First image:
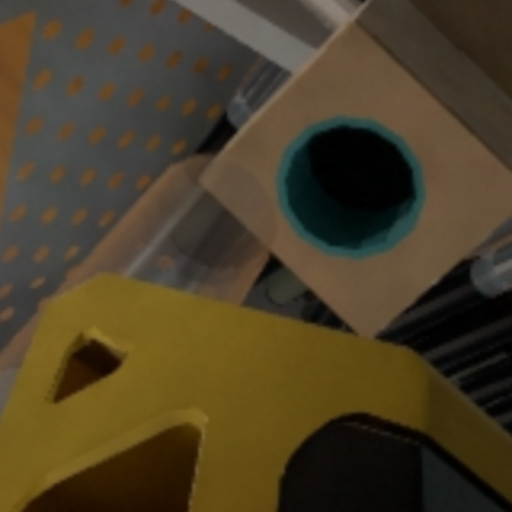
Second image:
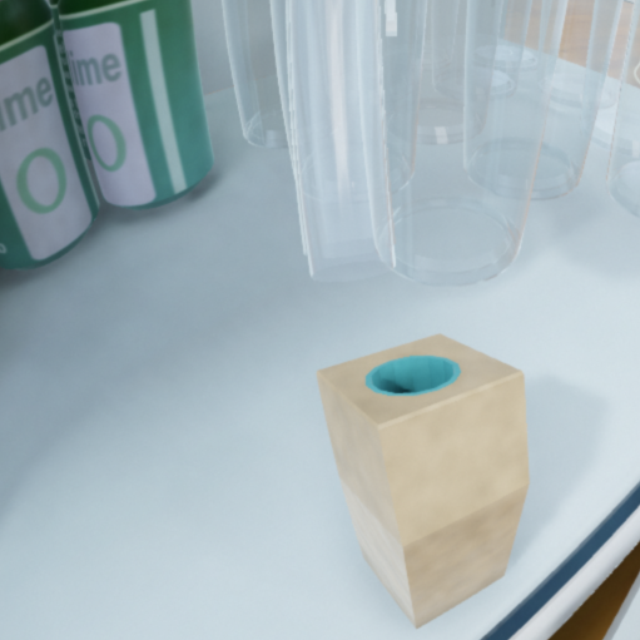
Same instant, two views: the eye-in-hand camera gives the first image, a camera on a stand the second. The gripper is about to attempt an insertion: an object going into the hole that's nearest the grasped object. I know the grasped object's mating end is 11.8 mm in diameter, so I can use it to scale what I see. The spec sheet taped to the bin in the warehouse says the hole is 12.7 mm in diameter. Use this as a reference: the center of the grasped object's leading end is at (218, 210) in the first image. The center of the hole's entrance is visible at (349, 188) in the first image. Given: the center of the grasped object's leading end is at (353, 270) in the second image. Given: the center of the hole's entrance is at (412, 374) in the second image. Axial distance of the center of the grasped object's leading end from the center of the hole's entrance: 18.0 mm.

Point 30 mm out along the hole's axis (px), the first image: (287, 302)
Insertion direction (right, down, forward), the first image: [0.32, -0.33, 0.89]
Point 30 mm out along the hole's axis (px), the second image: (390, 168)
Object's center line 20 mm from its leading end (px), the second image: (338, 110)
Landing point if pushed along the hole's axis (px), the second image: (372, 399)
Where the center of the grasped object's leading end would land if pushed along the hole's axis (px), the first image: (262, 152)

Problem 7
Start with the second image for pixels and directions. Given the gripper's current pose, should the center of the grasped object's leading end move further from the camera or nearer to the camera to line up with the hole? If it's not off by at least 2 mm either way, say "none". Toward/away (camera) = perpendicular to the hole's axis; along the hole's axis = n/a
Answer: Further

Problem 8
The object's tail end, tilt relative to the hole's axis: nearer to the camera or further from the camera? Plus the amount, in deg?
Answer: 0°

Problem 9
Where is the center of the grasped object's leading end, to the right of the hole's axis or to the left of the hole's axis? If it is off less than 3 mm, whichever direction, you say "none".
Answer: Left

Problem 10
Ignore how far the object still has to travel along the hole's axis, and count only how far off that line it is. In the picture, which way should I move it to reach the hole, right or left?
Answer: right

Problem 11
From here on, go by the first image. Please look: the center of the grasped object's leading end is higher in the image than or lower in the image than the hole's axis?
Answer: Higher

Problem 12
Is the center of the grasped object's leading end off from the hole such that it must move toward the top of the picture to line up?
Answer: No
